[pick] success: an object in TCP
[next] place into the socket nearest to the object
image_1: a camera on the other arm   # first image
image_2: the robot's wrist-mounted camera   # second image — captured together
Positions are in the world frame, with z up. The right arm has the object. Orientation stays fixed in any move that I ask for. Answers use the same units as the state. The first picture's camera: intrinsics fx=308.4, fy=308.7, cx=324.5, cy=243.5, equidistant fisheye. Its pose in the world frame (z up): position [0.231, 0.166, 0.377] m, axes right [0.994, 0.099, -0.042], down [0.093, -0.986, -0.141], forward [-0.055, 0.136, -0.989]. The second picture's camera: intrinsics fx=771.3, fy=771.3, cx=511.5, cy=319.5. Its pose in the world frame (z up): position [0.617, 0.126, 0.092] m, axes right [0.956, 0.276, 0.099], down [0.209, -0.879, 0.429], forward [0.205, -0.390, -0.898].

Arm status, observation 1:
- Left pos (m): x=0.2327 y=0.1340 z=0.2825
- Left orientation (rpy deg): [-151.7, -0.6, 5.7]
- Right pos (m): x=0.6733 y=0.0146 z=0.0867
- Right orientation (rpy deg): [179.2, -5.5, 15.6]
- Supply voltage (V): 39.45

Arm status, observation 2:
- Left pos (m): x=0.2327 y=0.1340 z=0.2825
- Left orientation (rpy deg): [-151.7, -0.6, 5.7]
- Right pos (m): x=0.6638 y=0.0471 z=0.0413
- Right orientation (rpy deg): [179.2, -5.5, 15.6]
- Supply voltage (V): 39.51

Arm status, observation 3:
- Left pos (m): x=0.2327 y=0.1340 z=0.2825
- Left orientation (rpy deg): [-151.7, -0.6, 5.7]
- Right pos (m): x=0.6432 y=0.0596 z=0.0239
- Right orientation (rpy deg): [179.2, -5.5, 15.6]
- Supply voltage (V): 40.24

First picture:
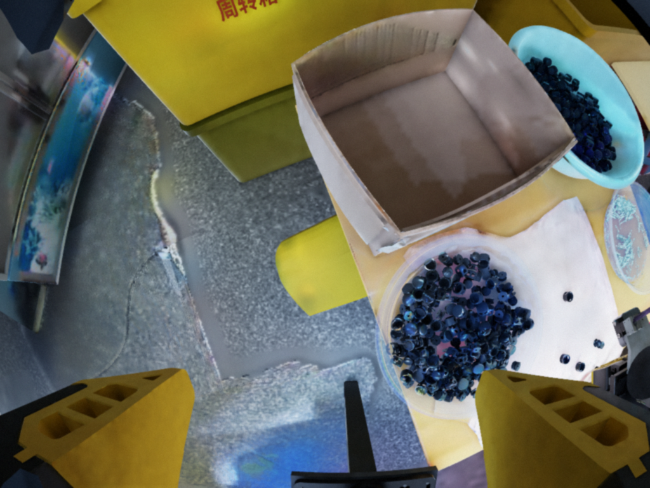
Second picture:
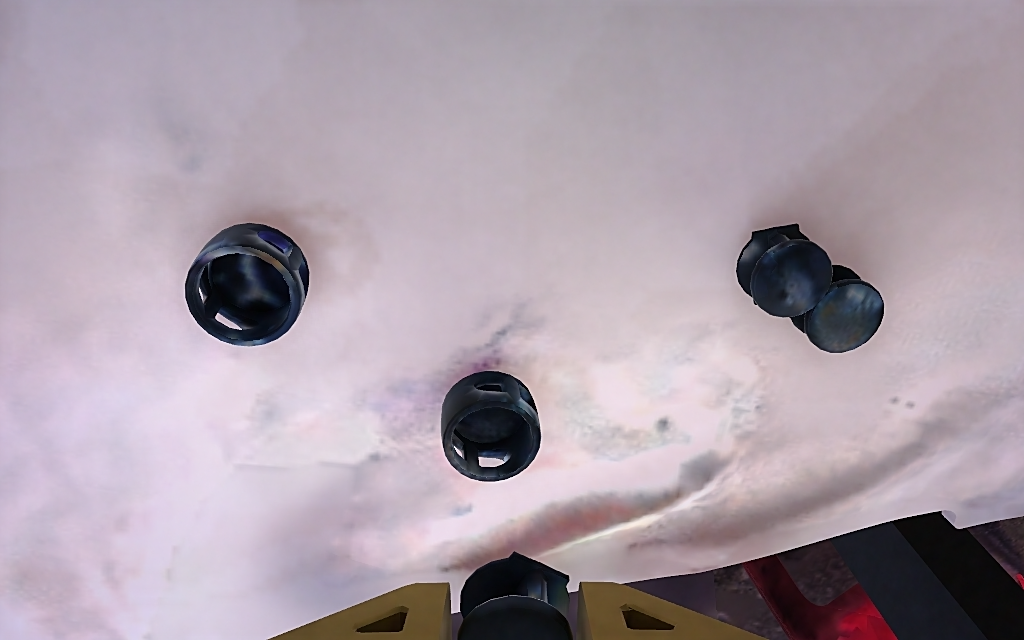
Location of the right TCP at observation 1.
x=0.6733 y=0.0146 z=0.0867
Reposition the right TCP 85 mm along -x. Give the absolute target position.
x=0.5582 y=0.0596 z=0.0239
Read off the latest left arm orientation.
[-151.7, -0.6, 5.7]
